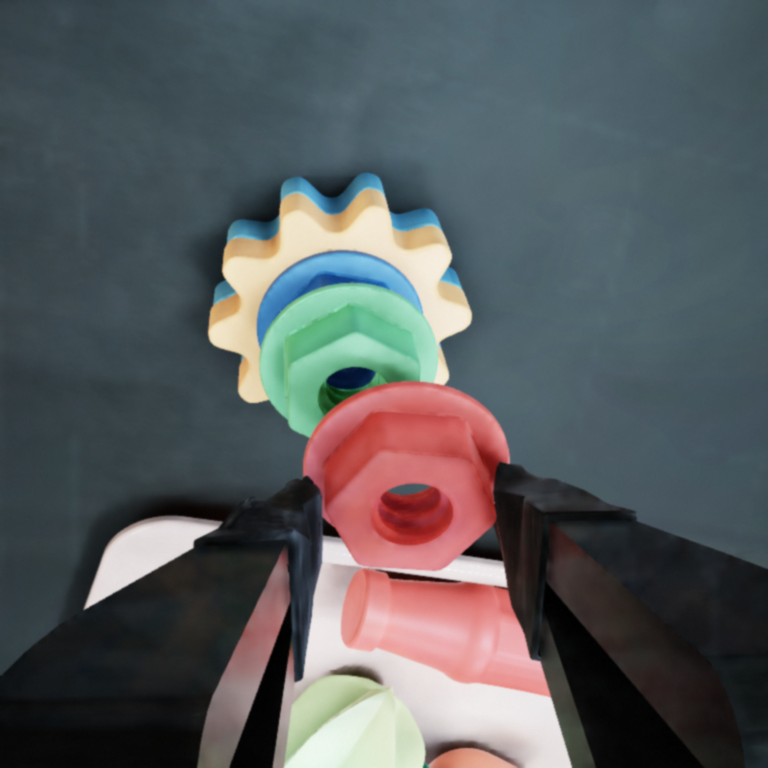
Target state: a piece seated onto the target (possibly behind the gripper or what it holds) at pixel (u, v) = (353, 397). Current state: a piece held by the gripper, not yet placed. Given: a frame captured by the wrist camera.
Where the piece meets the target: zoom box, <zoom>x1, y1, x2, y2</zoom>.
<zoom>230, 290, 560, 620</zoom>
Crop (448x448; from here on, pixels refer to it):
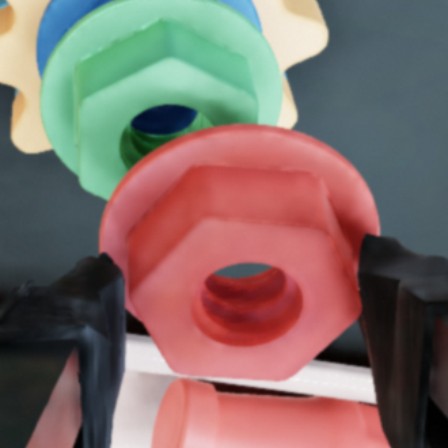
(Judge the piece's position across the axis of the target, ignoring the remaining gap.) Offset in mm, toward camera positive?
-3 mm
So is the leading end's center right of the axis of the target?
Yes
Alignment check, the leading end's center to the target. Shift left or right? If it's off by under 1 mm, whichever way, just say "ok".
Left
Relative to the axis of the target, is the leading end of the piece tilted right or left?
Right
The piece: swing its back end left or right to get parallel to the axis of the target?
Right
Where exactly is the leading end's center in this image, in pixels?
(238, 236)
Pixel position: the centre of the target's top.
(167, 145)
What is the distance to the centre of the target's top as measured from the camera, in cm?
16.7 cm
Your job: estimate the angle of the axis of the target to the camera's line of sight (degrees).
35 degrees
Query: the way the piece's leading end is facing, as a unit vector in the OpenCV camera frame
[-0.05, -0.56, 0.83]
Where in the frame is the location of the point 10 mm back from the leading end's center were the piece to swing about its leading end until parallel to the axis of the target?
(249, 289)
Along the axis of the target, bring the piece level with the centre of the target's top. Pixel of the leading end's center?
(223, 155)
